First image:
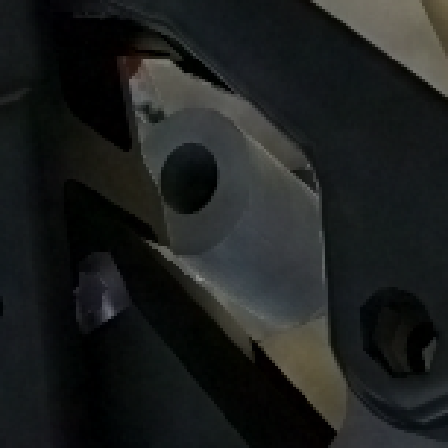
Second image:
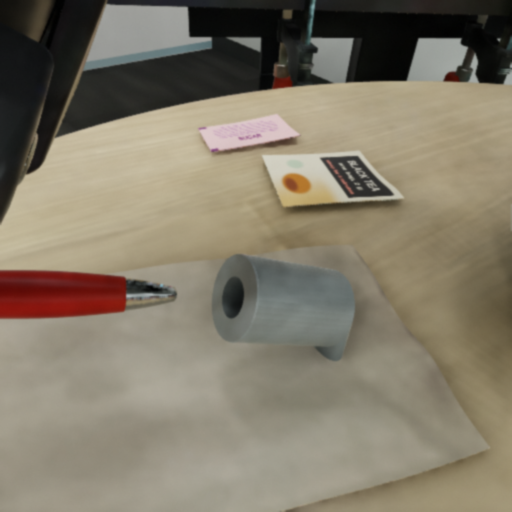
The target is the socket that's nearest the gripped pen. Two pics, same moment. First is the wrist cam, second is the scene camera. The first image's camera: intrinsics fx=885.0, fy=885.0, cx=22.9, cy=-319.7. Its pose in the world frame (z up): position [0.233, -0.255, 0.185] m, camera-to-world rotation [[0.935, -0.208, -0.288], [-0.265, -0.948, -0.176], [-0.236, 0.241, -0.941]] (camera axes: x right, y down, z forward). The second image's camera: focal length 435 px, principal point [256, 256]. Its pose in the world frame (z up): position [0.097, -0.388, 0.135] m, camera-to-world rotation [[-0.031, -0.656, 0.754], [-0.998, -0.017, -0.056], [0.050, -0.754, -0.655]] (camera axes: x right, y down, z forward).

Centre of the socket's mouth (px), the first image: [188, 177]
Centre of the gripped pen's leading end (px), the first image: [156, 115]
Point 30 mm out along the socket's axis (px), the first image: [105, 114]
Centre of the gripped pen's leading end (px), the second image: [175, 294]
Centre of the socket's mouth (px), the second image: [232, 297]
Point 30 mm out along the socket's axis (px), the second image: [140, 287]
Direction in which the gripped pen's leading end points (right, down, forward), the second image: [0.93, 0.03, 0.37]
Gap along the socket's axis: 16.8 mm
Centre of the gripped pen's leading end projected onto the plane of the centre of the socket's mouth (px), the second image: [223, 299]
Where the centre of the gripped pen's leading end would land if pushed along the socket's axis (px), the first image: [199, 151]

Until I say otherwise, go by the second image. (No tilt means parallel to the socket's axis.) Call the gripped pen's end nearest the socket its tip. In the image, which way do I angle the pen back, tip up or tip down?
Tip down

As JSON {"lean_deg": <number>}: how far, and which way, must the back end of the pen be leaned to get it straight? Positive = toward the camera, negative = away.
{"lean_deg": 12}

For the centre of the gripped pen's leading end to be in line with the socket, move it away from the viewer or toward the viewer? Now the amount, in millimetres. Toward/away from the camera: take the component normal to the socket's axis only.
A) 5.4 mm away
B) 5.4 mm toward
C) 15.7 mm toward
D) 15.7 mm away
B

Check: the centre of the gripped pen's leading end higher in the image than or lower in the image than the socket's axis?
Lower

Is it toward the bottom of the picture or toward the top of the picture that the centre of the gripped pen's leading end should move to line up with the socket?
Up

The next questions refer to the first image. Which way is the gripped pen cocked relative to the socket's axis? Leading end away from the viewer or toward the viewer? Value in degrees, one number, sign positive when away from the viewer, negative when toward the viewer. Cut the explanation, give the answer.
-6

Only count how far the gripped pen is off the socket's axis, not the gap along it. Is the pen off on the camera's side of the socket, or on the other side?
the other side

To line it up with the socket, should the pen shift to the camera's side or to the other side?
the camera's side
